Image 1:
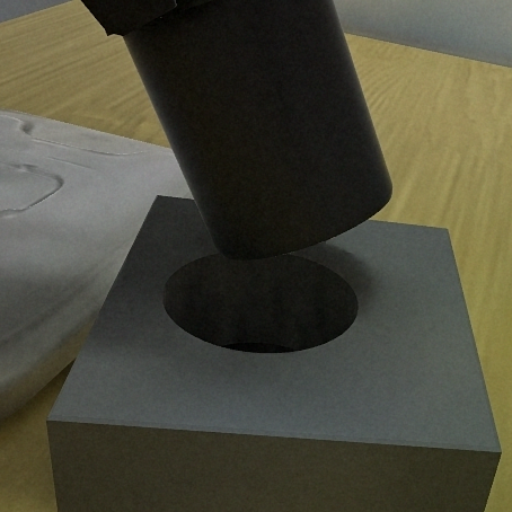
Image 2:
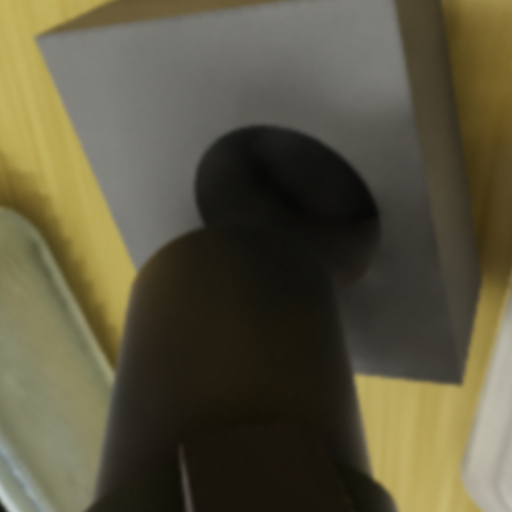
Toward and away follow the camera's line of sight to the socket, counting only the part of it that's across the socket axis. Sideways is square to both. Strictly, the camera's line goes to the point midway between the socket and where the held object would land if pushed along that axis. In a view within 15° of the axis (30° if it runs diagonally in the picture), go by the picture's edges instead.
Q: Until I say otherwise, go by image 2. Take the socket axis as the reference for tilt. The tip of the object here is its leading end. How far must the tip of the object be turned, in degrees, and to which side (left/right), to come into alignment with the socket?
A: 24.3 degrees, right

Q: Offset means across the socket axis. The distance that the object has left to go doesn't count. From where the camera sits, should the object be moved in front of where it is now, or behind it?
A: in front
